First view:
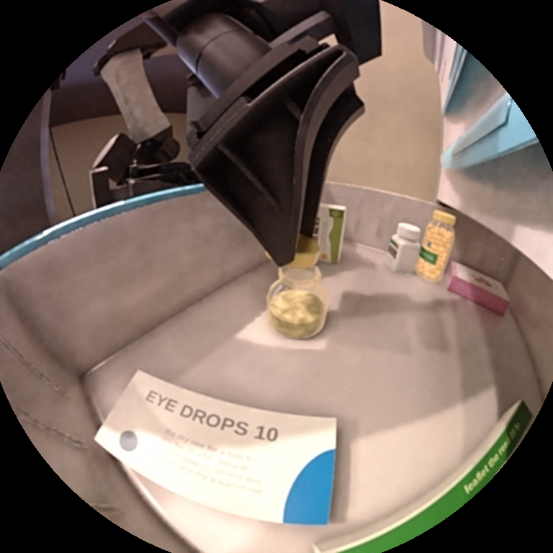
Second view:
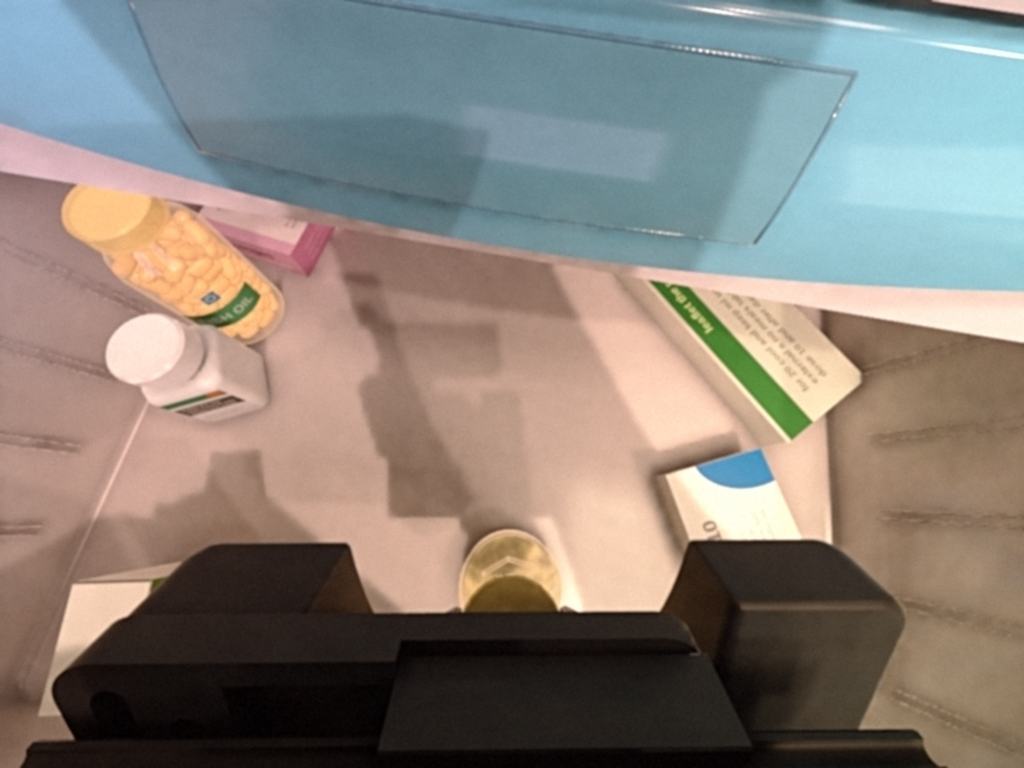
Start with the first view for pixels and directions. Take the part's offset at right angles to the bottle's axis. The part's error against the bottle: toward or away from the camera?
Away
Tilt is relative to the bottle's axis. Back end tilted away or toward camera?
toward
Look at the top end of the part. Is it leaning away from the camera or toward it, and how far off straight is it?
Toward the camera, 2 degrees
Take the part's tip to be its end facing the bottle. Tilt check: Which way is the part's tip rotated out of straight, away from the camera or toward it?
The tip is rotated 2° away from the camera.
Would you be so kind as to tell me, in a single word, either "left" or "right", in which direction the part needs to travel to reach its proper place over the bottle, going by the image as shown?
right
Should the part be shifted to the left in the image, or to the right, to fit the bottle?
It should be shifted to the right.
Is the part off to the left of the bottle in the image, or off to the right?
It's off to the left.
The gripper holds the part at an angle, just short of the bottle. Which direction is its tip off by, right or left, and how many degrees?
Left, 8 degrees
